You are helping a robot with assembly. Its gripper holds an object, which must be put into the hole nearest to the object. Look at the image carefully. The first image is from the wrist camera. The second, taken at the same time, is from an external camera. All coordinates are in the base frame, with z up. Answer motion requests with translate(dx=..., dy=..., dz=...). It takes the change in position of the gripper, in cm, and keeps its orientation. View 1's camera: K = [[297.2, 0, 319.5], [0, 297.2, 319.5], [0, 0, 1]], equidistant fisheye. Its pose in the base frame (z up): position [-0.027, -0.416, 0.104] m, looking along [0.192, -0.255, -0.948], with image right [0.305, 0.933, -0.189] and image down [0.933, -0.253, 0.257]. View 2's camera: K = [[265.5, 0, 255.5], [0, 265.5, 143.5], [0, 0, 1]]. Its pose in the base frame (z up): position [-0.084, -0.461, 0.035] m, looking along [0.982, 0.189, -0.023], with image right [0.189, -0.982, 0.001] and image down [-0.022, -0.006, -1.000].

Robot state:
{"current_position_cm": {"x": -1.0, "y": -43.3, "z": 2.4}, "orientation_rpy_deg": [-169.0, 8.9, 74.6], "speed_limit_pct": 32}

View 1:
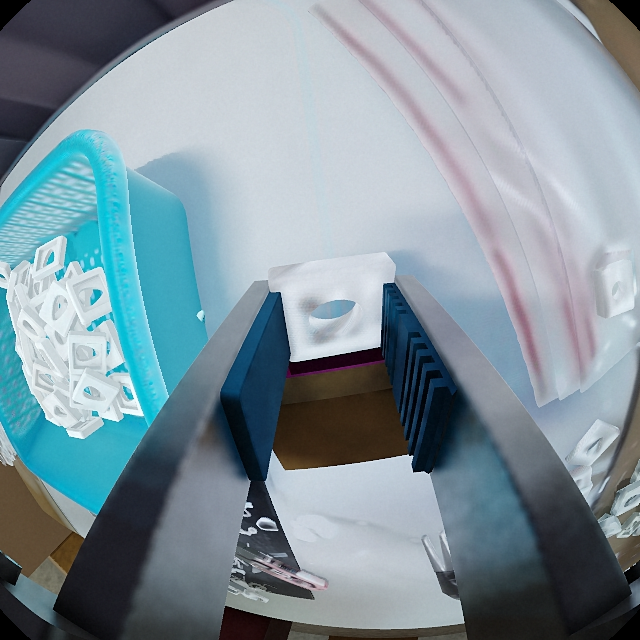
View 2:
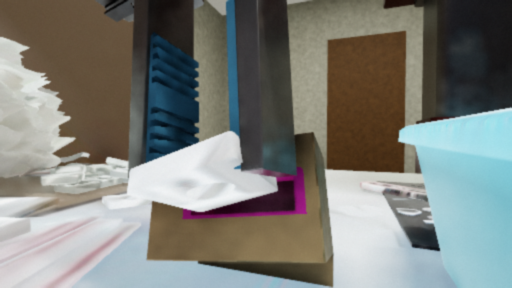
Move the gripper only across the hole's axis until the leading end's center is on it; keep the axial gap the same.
translate(dx=0.0, dy=0.0, dz=0.0)
